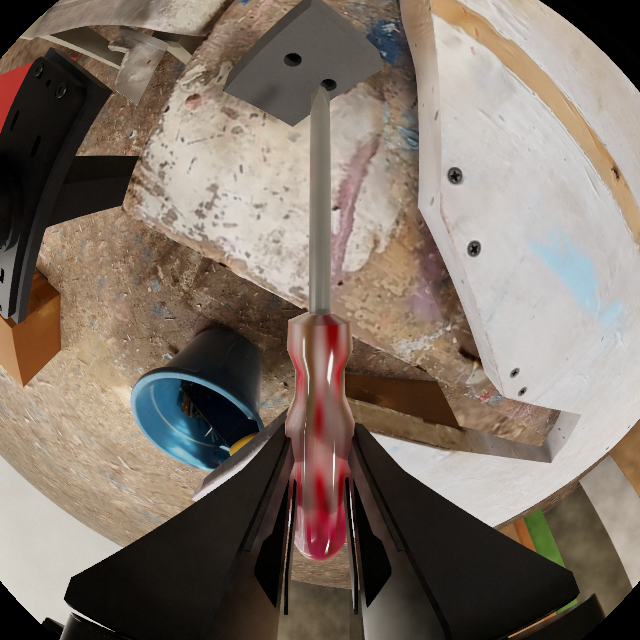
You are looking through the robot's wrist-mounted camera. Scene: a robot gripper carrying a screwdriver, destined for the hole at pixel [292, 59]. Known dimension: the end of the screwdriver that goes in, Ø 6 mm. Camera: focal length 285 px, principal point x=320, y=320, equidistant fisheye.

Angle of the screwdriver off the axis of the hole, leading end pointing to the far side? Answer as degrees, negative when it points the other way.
-15
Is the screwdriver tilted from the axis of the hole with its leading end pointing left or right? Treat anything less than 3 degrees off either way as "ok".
ok
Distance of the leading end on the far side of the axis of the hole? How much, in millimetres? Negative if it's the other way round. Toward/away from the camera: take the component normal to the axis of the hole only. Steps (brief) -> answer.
Leading end at x=320, y=87, hole at x=292, y=59
Gap along the axis ≈ 20.4 mm
Pushed straight in, it lands at x=319, y=57
Its miss has a component of 3.2 px to the near side
Scale that way ≈ 2.08 px/mm
Offset = 3.2 / 2.08 = 1.5 mm
So: -1.5
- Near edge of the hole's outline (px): x=292, y=53
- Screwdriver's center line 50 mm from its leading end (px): x=319, y=233
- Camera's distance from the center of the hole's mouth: 11.8 cm
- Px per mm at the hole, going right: 2.8
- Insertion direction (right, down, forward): [-0.01, -0.99, 0.11]
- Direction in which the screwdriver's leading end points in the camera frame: [0.00, -0.99, -0.14]
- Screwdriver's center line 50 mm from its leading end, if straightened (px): x=322, y=218
